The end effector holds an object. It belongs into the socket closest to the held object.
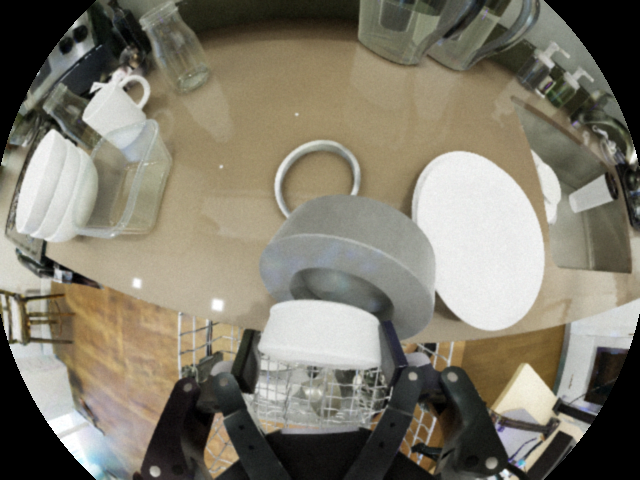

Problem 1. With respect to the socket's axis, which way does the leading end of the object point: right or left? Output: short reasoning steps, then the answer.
Leading end at [324, 318]
20 mm back along its center line: [320, 348]
If it were straight, that would be at [313, 346]
The difference has a component of 8.0 px right
At about 1.67 px/mm, that's 8.0 / 1.67 = 4.8 mm
Its tail end leans asin(4.8 / 20) = 14° that way, so its leading end points left
=> Left

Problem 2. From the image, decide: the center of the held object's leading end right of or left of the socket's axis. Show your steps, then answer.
Leading end at [324, 318], socket at [339, 304]
Gap along the axis ≈ 13.0 mm
Pushed straight in, it lands at [331, 301]
Its miss has a component of 8.7 px left
Scale that way ≈ 1.51 px/mm
Offset = 8.7 / 1.51 = 5.8 mm
=> Left

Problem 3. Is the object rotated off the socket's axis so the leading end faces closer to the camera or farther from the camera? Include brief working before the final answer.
If it were straight, the object would be seen about 66° from end-on
It's seen about 73° from end-on
Its tail end leans 73 - 66 = 7° farther from the camera, so its leading end points closer to the camera
=> Closer

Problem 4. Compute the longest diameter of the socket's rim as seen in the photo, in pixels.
111 px

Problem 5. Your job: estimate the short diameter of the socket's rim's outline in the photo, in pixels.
55 px

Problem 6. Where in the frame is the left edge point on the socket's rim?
[288, 284]

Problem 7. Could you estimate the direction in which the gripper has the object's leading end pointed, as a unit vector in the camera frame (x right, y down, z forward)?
[0.13, -0.79, 0.59]

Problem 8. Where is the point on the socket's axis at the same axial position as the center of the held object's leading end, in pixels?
[333, 321]
